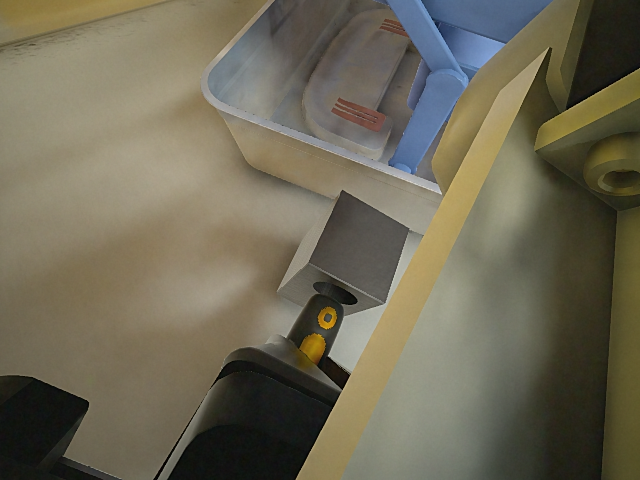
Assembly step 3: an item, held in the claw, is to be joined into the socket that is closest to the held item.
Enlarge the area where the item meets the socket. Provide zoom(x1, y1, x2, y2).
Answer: zoom(270, 240, 390, 360)
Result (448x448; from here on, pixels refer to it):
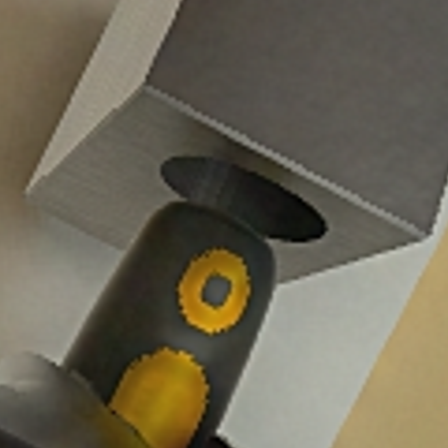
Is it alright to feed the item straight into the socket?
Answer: Not yet. Swing the item's rear end 4° right and 14° toward the camera, pivoting on its leading end. Shift the item 0.6 mm right. Then slide it straight in.
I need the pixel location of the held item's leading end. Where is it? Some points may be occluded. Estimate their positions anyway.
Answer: (229,215)
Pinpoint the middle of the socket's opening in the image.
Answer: (241,200)
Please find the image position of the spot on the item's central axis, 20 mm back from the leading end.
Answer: (140,392)
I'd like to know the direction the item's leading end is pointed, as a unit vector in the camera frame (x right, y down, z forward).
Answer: [0.46, -0.87, 0.20]
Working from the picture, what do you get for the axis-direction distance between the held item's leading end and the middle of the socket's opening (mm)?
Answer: 1.9 mm
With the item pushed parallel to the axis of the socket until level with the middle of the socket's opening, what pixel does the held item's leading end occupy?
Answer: (235,199)
